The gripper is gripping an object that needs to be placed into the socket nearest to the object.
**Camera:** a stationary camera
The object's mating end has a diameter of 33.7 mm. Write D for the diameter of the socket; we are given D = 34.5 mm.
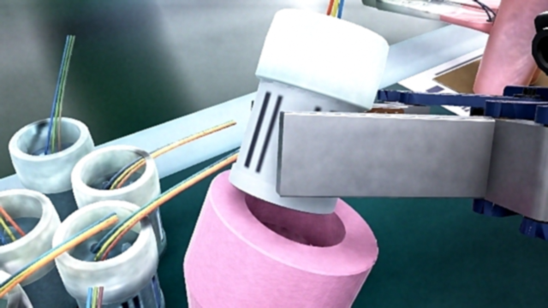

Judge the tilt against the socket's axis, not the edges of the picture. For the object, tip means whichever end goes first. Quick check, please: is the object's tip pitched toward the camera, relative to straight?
Yes
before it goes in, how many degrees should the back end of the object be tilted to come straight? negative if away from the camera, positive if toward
+14°
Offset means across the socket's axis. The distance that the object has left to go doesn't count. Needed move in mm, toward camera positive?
-4.2 mm
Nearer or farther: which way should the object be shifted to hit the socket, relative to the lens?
Farther
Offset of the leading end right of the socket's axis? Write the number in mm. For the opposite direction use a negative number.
-6.5
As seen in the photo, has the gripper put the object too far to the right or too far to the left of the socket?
It has put it too far to the left.
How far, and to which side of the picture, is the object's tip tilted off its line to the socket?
6° to the right
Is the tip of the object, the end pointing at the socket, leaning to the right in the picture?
Yes
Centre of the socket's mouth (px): (295, 212)
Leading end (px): (280, 195)
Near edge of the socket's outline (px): (285, 238)
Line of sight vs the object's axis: 79 degrees
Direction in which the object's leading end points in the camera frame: [-0.29, 0.95, 0.11]
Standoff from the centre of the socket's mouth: 5.5 mm
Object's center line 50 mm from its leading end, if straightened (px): (346, 40)
